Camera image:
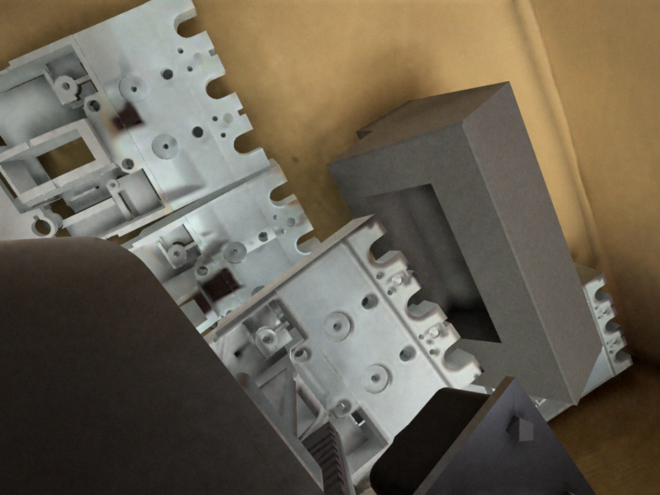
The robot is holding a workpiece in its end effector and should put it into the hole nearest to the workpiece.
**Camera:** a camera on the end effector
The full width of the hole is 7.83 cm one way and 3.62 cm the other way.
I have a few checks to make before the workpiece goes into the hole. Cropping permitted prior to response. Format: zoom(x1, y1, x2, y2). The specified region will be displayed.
zoom(200, 100, 580, 480)
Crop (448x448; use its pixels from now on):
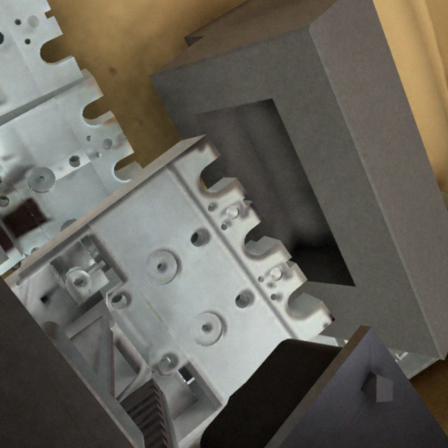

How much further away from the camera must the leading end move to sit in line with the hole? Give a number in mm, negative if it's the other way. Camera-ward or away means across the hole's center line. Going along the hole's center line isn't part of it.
+0.2

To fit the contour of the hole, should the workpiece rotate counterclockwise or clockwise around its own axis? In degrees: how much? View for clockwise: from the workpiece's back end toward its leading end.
Clockwise, 14 deg

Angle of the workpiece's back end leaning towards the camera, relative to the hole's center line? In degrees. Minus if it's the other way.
-23

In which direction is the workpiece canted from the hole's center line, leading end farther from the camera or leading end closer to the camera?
Closer
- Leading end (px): (253, 224)
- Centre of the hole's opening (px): (274, 199)
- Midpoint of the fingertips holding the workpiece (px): (101, 381)
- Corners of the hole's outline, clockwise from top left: (193, 114), (272, 98), (356, 286), (275, 277)
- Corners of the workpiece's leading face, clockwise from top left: (180, 140), (206, 134), (335, 319), (290, 297)
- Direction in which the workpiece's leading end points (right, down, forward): [0.79, -0.59, 0.16]
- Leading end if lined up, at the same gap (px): (252, 224)
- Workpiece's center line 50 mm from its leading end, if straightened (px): (166, 325)
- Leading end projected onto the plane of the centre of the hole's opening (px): (274, 199)
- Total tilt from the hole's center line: 25 deg
